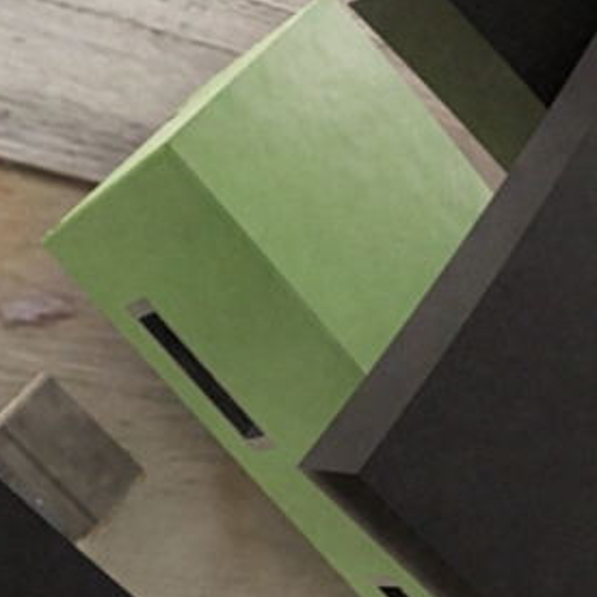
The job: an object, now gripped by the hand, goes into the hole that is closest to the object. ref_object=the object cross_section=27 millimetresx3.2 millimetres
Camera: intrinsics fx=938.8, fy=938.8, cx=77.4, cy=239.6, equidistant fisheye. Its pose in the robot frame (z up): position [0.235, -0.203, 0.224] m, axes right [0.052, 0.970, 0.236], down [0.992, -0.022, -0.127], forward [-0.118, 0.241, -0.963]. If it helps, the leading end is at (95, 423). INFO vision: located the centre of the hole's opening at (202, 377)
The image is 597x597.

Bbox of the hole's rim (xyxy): [137, 310, 266, 440]
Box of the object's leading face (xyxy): [39, 368, 150, 476]
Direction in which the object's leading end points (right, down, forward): [0.62, -0.58, 0.53]
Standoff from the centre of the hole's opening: 0.0159 m
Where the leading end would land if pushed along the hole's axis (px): (148, 365)
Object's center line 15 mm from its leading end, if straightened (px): (40, 482)
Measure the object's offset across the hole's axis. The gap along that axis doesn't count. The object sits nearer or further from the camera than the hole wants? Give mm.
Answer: Further, 10.8 mm.
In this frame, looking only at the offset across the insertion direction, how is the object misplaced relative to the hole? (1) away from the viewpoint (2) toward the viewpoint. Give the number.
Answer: 1
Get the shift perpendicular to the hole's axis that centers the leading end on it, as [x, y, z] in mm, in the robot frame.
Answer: [2.6, 5.9, 12.5]
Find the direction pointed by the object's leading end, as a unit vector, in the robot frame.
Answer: [-0.61, 0.74, -0.29]
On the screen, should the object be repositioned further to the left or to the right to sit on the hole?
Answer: It should be repositioned further to the right.
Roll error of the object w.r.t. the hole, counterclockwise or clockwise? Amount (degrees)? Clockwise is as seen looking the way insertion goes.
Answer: Counterclockwise, 6°
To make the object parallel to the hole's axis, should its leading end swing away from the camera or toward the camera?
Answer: Toward
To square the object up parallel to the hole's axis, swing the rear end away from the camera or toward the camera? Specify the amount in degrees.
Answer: Away, 4°
